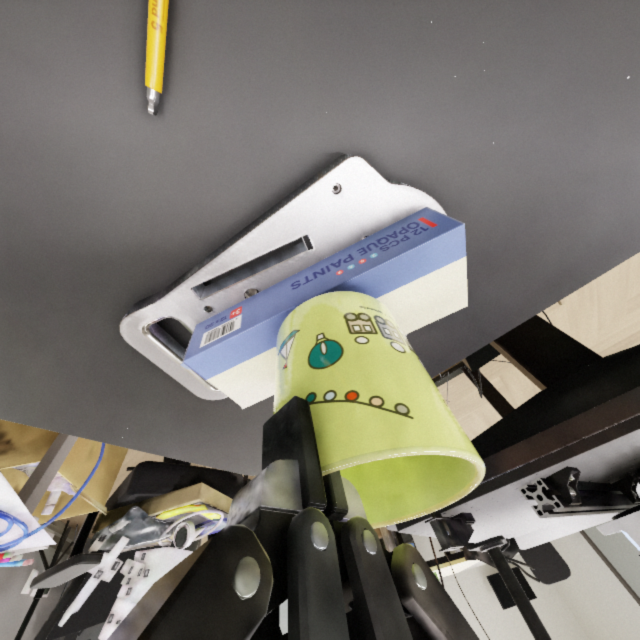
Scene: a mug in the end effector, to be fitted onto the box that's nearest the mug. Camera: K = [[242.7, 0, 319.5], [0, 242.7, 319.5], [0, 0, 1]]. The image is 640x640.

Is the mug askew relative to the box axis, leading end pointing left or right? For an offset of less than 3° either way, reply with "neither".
Right

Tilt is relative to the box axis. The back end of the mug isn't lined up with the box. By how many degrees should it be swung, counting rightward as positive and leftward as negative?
+4°

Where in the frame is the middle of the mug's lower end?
(336, 341)

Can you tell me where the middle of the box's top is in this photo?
(332, 333)

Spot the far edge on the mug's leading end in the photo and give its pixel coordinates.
(349, 375)

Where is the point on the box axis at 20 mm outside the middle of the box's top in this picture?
(339, 351)

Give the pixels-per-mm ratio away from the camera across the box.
1.0

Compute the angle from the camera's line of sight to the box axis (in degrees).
42°

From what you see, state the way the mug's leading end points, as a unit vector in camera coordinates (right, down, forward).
[-0.12, -0.61, 0.79]

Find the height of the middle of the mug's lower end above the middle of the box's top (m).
0.0091 m

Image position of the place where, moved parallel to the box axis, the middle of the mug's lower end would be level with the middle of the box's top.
(333, 332)

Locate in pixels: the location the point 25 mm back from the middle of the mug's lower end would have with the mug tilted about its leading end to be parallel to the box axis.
(346, 367)

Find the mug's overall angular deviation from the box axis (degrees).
4°
